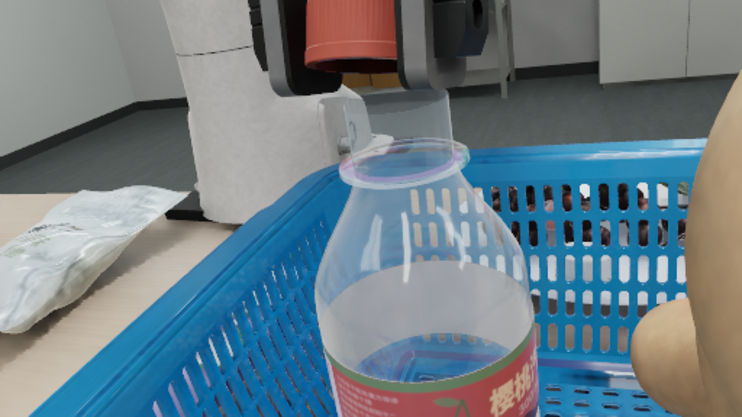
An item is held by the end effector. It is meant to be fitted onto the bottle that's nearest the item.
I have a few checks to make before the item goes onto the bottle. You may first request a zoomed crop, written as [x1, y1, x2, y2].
[290, 0, 570, 280]
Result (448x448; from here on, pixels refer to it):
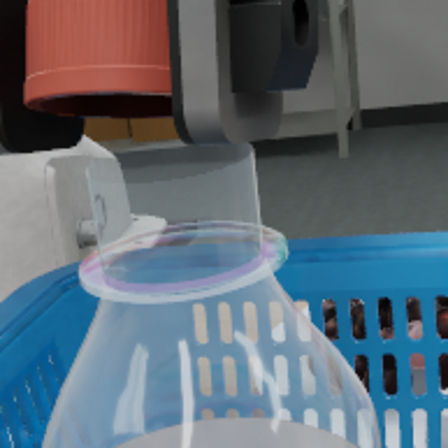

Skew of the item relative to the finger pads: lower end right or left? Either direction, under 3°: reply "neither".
neither

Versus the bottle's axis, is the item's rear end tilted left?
No

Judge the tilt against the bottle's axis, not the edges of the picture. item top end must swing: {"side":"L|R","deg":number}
{"side":"L","deg":9}

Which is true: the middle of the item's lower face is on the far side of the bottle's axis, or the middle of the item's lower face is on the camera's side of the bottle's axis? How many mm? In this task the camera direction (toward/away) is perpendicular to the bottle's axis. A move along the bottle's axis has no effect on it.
2.9 mm to the far side

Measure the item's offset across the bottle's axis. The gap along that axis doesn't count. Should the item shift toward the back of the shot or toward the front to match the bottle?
Toward the front

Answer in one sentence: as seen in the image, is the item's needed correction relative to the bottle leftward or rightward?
Its needed correction is rightward.

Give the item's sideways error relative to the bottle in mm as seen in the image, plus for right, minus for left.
-5.3 mm

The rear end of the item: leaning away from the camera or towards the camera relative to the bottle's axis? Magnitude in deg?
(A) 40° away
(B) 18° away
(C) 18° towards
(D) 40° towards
B

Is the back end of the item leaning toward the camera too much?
No

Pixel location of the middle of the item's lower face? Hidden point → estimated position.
(124, 106)

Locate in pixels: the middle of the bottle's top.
(181, 253)

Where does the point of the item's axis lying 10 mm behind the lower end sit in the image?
(124, 36)

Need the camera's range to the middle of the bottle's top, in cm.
14.7 cm

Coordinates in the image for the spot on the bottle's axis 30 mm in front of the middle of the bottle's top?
(153, 52)

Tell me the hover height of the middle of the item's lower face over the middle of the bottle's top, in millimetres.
22.7

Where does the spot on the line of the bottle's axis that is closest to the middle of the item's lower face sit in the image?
(160, 104)

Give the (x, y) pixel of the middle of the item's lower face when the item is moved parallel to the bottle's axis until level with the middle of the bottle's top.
(146, 253)
